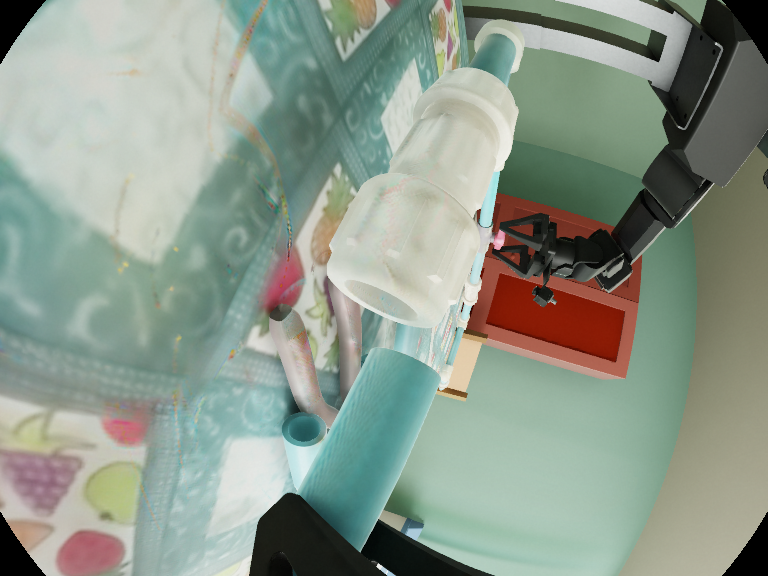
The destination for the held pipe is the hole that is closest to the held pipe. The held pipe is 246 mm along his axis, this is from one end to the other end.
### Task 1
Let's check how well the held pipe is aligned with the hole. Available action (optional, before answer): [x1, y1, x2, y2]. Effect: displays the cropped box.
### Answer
[260, 186, 650, 576]
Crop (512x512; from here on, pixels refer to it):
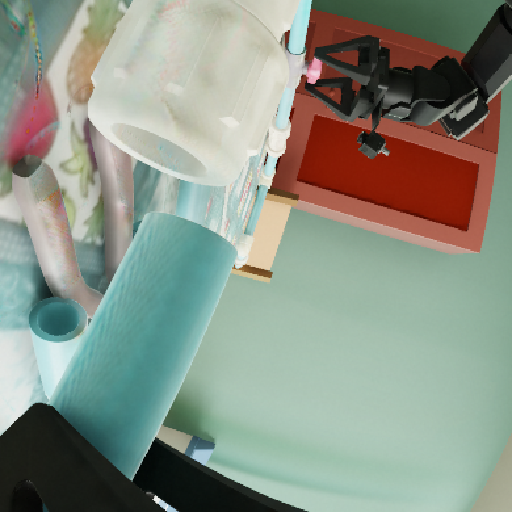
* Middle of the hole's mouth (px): (157, 152)
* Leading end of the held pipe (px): (192, 232)
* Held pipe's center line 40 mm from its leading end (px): (107, 407)
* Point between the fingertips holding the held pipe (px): (73, 434)
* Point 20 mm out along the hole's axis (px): (115, 239)
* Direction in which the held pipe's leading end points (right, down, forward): [0.42, -0.79, 0.45]
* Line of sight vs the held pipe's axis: 74 degrees
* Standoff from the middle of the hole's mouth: 0.0117 m
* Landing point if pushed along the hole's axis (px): (215, 182)
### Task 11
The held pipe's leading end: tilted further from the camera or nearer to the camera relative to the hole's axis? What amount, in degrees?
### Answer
Further, 10 degrees
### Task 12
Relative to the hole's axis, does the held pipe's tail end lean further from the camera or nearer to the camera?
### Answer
Nearer
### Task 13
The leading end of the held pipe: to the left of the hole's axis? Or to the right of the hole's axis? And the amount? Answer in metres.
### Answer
Right, 0.0136 m
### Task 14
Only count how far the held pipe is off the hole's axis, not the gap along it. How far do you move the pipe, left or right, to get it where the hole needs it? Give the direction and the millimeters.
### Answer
13.6 mm left
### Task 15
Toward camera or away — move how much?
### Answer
2.8 mm toward the camera.
